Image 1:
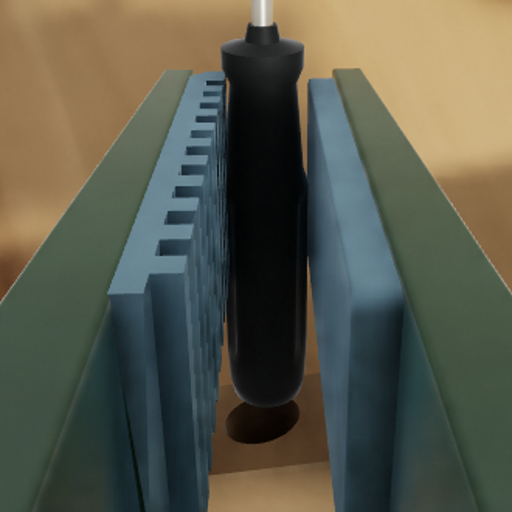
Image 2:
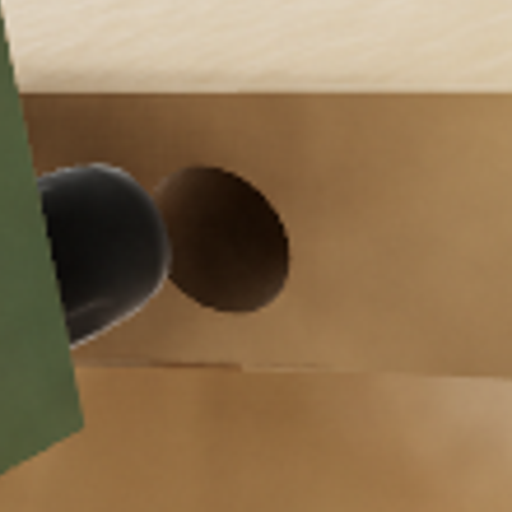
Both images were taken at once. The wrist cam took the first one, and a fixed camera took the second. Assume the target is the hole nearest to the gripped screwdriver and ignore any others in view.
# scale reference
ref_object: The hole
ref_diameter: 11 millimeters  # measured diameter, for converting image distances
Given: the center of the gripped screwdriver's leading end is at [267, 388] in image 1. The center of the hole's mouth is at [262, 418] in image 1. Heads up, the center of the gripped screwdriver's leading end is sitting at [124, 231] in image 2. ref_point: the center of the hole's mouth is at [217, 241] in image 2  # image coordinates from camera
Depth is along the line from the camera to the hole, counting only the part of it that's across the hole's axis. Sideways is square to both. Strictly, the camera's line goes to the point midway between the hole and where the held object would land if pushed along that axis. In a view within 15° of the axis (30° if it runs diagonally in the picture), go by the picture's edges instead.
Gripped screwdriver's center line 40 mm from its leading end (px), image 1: [263, 111]
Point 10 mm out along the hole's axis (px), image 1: [249, 356]
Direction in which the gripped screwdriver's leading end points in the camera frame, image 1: [0.00, 0.93, 0.38]
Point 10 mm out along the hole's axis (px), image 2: [153, 308]
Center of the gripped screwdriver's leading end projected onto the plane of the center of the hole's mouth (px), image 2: [173, 184]
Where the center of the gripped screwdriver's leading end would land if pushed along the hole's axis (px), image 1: [277, 434]
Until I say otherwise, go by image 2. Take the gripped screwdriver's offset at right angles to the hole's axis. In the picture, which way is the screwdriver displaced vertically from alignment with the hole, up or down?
Up
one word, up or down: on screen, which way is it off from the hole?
up
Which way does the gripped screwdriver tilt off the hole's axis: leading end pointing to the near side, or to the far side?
Near side
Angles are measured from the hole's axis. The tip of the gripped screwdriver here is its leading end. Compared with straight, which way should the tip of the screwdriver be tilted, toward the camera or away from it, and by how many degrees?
Away from the camera, 3°
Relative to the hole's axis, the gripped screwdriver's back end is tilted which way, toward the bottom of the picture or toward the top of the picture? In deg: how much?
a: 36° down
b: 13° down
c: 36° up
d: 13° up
d
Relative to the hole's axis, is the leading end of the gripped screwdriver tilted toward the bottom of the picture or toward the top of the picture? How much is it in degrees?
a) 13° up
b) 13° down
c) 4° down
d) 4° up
b
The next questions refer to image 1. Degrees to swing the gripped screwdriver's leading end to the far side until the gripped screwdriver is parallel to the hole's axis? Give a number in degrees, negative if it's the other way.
-10
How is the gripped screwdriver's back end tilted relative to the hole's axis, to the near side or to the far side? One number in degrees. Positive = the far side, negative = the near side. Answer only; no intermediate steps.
-10
